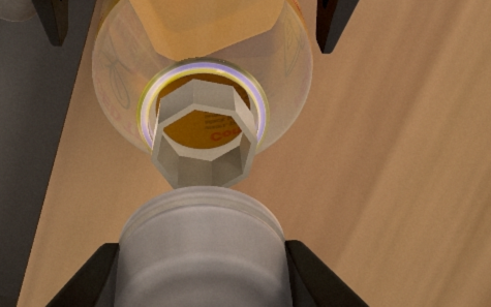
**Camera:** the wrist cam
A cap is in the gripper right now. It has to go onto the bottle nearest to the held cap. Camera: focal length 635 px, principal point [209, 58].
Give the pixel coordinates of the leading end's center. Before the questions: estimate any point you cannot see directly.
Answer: [201, 251]

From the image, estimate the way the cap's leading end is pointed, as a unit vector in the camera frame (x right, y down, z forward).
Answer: [-0.03, -0.48, 0.88]

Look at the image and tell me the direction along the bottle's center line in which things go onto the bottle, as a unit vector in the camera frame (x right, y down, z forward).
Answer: [-0.02, -0.39, 0.92]

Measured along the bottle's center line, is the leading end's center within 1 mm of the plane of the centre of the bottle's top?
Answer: no

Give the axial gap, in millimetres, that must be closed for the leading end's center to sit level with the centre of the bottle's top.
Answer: 30.0 mm

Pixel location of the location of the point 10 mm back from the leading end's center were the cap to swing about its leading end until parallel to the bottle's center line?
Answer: [202, 292]

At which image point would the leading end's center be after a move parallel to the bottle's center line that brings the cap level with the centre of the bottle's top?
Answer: [200, 160]

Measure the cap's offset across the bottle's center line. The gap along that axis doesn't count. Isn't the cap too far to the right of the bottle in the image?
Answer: No

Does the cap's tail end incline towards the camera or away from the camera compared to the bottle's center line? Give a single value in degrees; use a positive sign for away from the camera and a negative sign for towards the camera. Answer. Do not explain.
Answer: 5

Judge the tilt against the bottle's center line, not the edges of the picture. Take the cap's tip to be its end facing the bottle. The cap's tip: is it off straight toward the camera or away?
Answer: Toward, by 5°.

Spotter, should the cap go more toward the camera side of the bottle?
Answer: Yes

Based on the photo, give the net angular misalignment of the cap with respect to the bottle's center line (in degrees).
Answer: 5 deg
